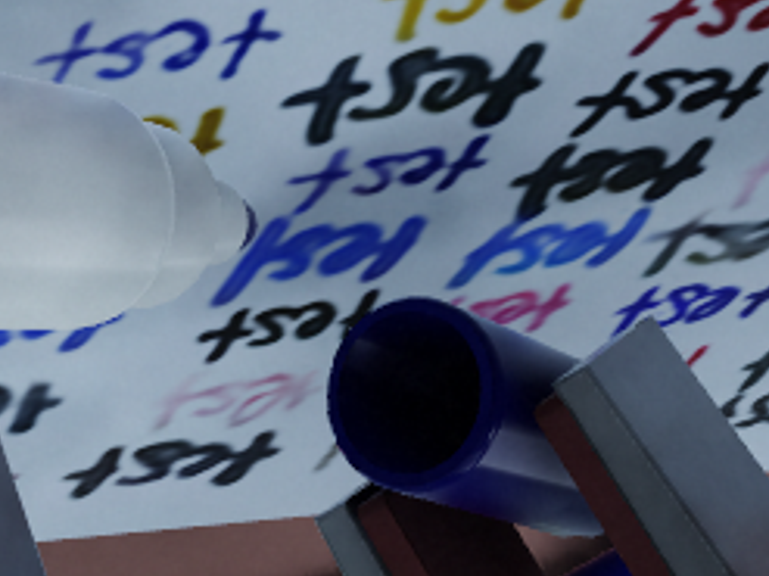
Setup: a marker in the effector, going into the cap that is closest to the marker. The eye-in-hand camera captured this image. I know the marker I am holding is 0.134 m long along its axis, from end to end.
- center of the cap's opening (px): (407, 391)
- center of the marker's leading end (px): (249, 226)
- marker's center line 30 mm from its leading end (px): (47, 205)
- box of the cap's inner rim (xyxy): [337, 310, 481, 474]
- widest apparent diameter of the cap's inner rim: 164 px
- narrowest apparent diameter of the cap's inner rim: 142 px
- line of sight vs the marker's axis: 25.7 degrees
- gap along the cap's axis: 0.0305 m
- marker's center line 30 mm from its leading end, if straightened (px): (3, 125)
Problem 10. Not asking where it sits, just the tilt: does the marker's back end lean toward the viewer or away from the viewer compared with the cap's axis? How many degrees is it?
toward, 10.4 degrees
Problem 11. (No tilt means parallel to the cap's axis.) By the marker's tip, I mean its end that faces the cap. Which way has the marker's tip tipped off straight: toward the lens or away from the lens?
Away from the lens, by 10.4°.
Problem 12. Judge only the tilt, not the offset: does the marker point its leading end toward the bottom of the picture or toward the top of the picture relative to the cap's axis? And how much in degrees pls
up, 7.5 degrees
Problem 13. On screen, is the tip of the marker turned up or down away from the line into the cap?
up
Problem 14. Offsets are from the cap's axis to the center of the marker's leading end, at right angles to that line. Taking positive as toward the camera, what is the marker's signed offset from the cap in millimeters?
+0.9 mm
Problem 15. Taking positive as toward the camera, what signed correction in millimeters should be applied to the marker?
-0.9 mm
